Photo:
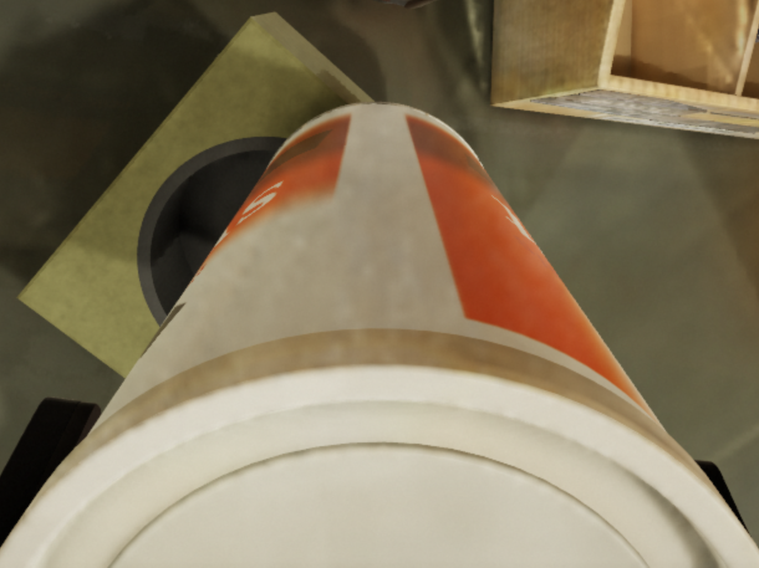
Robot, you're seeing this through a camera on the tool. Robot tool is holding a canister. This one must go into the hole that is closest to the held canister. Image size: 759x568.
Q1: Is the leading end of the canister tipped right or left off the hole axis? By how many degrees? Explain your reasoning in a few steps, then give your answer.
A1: Leading end at x=375, y=220
50 mm back along its center line: x=375, y=273
If it were straight, that would be at x=377, y=277
The difference has a component of 2.3 px left
At about 3.9 px/mm, that's 2.3 / 3.9 = 0.6 mm
Its back end leans asin(0.6 / 50) = 1° that way, so its leading end points right
Final answer: right, 1°
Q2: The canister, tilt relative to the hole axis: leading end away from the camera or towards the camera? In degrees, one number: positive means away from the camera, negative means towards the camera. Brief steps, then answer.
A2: If it were straight, the canister would be seen about 17° from end-on
It's seen about 16° from end-on
Its back end leans 17 - 16 = 1° towards the camera, so its leading end points away from the camera
Final answer: 1
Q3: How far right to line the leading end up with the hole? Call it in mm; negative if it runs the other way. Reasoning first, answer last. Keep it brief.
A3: Leading end at x=375, y=220, hole at x=269, y=266
Gap along the axis ≈ 2.5 mm
Pushed straight in, it lands at x=375, y=218
Its miss has a component of 94.9 px right
Scale that way ≈ 3.08 px/mm
Offset = 94.9 / 3.08 = 30.8 mm
Final answer: -30.8
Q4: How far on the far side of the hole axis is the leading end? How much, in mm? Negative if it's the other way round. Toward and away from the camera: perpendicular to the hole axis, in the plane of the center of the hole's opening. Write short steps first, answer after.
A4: Leading end at x=375, y=220, hole at x=269, y=266
Gap along the axis ≈ 2.5 mm
Pushed straight in, it lands at x=375, y=218
Its miss has a component of 66.0 px towards the camera
Scale that way ≈ 2.91 px/mm
Offset = 66.0 / 2.91 = 22.7 mm
Final answer: -22.7
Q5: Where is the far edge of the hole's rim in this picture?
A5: x=252, y=372
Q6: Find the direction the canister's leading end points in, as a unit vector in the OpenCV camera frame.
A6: [0.00, -0.26, 0.97]
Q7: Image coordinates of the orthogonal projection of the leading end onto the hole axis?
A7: x=268, y=269
